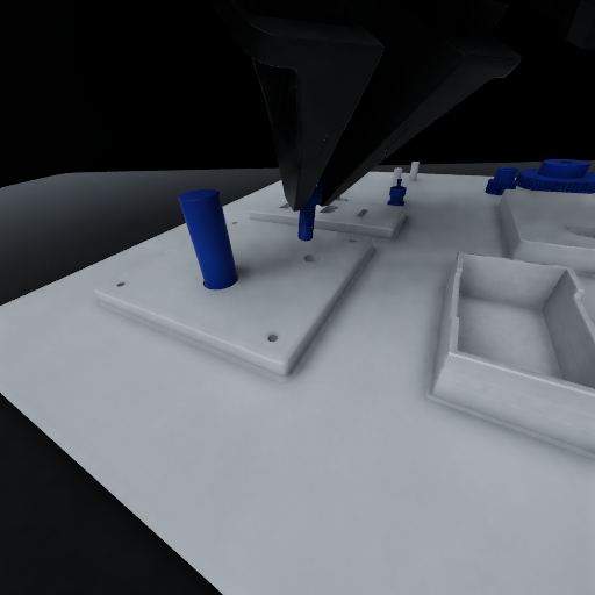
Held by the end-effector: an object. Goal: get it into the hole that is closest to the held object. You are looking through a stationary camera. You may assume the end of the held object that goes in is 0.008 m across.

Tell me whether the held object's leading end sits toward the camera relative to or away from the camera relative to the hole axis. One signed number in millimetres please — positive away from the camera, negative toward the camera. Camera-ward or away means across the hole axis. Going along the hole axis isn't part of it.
5.2
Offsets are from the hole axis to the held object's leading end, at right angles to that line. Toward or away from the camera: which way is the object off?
Away from the camera
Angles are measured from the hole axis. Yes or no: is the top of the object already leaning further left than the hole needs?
no
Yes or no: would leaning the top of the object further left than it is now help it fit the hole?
yes
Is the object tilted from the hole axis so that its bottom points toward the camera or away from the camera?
away
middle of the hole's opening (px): [312, 257]
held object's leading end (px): [305, 237]
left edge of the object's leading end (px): [297, 236]
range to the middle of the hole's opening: 14.6 cm
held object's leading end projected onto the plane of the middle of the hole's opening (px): [305, 253]
